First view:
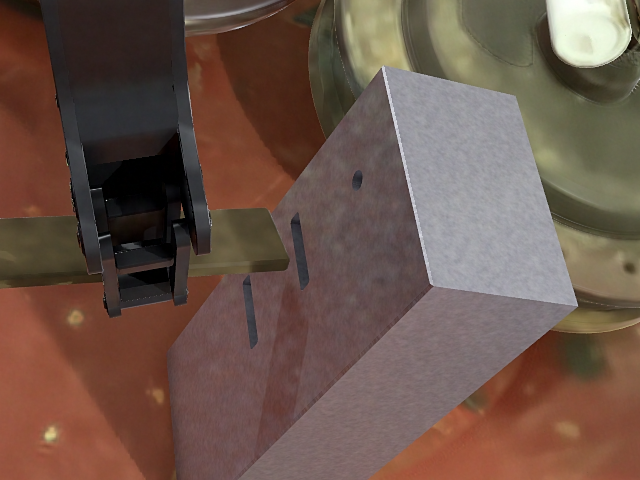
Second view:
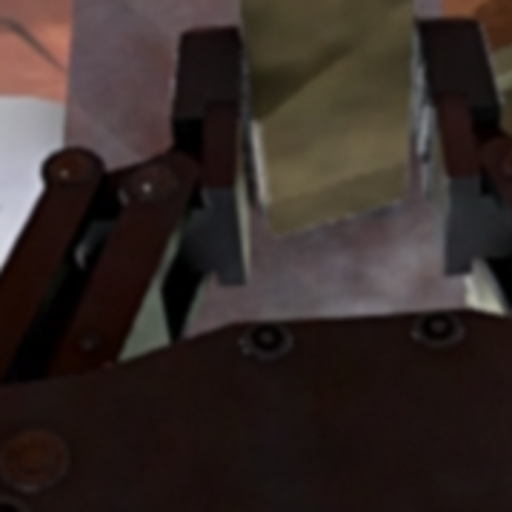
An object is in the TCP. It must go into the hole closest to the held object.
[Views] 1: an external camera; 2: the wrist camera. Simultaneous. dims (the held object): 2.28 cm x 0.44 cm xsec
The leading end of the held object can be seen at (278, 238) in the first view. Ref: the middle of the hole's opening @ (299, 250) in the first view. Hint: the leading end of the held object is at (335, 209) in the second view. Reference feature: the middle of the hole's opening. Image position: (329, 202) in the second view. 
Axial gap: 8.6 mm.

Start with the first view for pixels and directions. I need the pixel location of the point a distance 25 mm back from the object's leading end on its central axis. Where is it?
(191, 242)

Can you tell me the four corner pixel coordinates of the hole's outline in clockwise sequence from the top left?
(298, 210), (309, 282), (301, 292), (290, 221)

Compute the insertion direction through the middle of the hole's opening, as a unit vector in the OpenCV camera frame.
[0.88, 0.13, 0.45]

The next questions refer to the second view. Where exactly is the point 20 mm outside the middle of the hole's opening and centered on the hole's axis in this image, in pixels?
(341, 159)

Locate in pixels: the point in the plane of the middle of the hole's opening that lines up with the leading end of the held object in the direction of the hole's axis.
(330, 226)

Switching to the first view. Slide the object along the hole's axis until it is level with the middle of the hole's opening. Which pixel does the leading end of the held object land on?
(306, 242)

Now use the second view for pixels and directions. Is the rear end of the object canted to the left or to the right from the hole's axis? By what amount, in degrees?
9 degrees left

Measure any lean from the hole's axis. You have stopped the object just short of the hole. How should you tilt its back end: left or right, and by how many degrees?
Right, 9°

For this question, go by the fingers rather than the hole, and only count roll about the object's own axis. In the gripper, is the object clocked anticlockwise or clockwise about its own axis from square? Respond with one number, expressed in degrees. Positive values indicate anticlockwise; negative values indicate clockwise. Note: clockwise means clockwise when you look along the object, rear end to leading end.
15

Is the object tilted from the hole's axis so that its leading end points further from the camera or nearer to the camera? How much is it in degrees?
8 degrees nearer

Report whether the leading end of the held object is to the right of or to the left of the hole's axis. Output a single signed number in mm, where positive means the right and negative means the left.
1.3

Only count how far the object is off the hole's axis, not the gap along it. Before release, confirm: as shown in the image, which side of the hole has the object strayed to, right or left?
Right

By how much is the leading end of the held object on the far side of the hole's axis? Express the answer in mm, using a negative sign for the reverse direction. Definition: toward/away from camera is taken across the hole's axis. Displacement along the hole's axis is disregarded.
-4.0

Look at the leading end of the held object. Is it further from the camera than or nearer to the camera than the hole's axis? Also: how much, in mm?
4.0 mm nearer

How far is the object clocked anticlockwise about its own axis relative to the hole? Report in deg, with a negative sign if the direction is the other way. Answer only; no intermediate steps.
15

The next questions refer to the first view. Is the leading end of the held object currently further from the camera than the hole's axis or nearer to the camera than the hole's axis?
nearer

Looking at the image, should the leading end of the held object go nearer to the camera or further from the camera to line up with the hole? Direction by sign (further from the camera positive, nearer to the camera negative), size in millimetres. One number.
3.4
